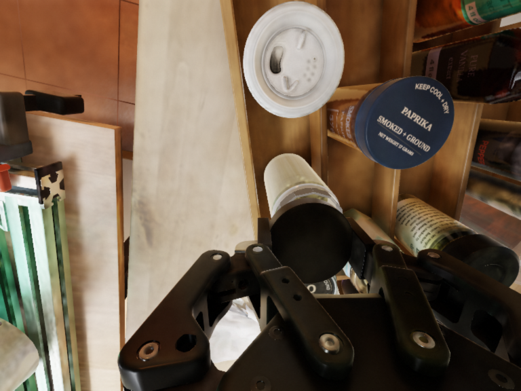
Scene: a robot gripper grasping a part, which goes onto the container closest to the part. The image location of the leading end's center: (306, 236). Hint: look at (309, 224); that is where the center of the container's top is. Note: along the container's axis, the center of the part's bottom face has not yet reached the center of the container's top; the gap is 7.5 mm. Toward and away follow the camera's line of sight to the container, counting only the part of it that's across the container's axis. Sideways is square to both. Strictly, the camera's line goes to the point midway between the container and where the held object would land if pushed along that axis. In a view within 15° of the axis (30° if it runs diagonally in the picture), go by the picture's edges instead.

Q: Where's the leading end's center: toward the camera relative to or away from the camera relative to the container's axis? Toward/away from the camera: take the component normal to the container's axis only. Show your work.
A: Leading end at (306, 236), container at (309, 224)
Gap along the axis ≈ 7.5 mm
Pushed straight on, it lands at (303, 230)
Its miss has a component of 3.9 px away from the camera
Scale that way ≈ 1.33 px/mm
Offset = 3.9 / 1.33 = 2.9 mm
Final answer: away
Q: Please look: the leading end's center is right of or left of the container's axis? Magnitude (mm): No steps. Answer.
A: left, 5.3 mm
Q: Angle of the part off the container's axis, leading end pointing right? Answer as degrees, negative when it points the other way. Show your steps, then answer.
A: Leading end at (306, 236)
10 mm back along its center line: (309, 243)
If it were straight, that would be at (309, 246)
The difference has a component of 1.0 px right
At about 1.72 px/mm, that's 1.0 / 1.72 = 0.6 mm
Its back end leans asin(0.6 / 10) = 3° that way, so its leading end points left
Final answer: -3
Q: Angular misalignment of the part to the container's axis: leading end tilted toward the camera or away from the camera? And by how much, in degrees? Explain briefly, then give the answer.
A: If it were straight, the part would be seen about 34° from end-on
It's seen about 26° from end-on
Its back end leans 34 - 26 = 8° toward the camera, so its leading end points away from the camera
Final answer: away, 8°
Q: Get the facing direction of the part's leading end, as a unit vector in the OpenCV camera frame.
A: [-0.04, -0.23, 0.97]
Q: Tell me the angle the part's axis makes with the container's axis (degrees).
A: 9°
